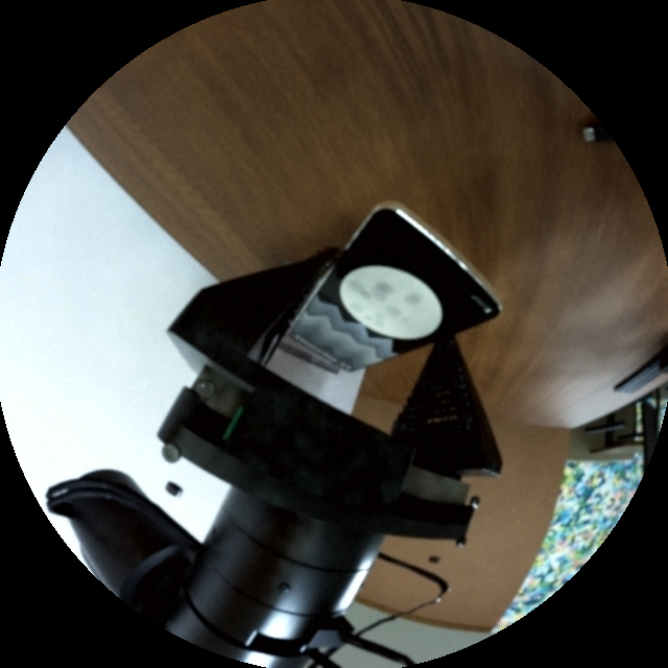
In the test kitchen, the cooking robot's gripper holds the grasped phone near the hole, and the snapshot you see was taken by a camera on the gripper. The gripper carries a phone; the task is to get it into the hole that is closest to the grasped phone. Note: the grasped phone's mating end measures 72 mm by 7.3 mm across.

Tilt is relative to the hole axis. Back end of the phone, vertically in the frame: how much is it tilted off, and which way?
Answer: 2°, up

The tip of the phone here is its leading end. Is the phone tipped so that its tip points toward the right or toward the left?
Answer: Its tip points toward the left.

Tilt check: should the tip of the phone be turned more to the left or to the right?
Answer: right

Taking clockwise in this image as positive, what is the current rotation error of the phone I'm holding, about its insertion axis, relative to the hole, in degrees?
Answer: +6°

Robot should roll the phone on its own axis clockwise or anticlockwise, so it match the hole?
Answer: anticlockwise

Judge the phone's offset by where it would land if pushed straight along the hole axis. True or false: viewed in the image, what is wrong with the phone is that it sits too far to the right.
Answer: True

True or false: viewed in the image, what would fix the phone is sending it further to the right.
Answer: False
